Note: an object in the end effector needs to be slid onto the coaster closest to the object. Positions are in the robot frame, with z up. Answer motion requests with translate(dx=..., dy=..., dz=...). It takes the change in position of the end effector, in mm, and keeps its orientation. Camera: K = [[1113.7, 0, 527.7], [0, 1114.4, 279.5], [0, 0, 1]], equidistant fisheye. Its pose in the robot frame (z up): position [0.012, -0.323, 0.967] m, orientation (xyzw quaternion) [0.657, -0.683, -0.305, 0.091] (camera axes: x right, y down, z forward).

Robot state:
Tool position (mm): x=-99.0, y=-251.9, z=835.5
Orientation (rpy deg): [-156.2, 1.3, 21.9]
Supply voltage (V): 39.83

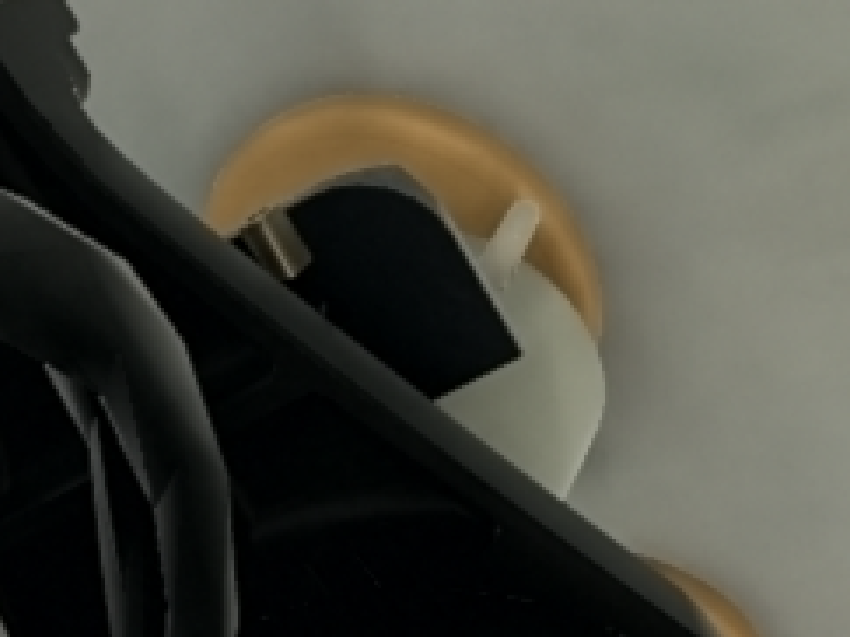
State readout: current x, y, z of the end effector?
x=-99.0, y=-251.9, z=835.5
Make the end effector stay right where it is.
translate(dx=0.0, dy=0.0, dz=0.0)
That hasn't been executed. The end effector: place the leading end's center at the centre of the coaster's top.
translate(dx=9.5, dy=11.1, dz=-2.9)
